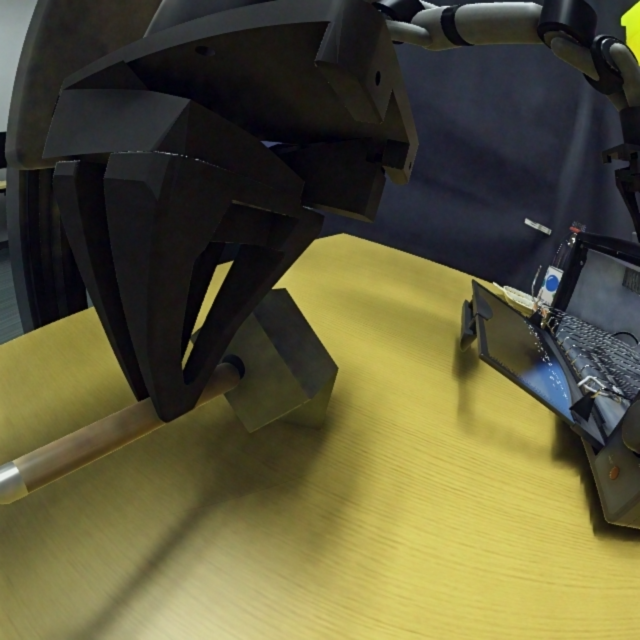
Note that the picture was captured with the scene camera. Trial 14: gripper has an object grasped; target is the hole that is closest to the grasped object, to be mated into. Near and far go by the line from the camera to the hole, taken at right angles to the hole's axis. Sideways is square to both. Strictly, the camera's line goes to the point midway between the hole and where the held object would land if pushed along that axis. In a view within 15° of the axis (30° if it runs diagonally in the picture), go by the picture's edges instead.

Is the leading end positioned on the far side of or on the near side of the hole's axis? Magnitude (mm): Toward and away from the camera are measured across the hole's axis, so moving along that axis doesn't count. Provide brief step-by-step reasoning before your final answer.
Leading end at (230, 374), hole at (233, 367)
Gap along the axis ≈ 2.3 mm
Pushed straight in, it lands at (233, 373)
Its miss has a component of 2.2 px to the far side
Scale that way ≈ 1.73 px/mm
Offset = 2.2 / 1.73 = 1.3 mm
Final answer: far side, 1.3 mm

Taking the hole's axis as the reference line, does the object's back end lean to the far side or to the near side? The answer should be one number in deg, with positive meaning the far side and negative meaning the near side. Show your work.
If it were straight, the object would be seen about 37° from end-on
It's seen about 39° from end-on
Its back end leans 39 - 37 = 2° to the far side, so its leading end points to the near side
Final answer: +2
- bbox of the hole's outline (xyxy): [221, 354, 245, 381]
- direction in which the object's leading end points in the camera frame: [0.31, -0.13, 0.94]
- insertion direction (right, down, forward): [0.29, -0.13, 0.95]
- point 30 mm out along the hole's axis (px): (191, 387)
